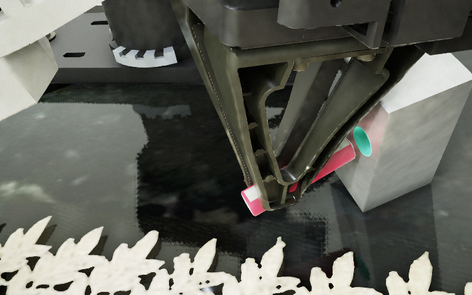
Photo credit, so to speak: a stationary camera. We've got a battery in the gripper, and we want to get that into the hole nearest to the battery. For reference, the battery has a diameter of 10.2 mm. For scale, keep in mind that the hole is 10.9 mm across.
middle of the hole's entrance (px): (362, 141)
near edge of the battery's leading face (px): (354, 143)
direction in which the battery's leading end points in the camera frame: [0.87, -0.49, 0.09]
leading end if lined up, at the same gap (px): (357, 142)
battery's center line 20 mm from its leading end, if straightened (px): (302, 164)
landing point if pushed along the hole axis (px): (355, 142)
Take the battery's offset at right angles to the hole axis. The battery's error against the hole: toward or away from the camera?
Away
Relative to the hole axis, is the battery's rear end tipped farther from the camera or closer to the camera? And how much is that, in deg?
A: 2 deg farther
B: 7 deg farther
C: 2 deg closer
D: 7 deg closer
B
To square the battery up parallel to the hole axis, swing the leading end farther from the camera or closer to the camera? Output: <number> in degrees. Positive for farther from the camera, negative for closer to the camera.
7
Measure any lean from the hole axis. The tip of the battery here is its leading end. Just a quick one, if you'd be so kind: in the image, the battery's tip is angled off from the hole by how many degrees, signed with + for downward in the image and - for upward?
-8°
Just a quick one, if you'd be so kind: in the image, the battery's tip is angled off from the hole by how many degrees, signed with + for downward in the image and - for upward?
-8°
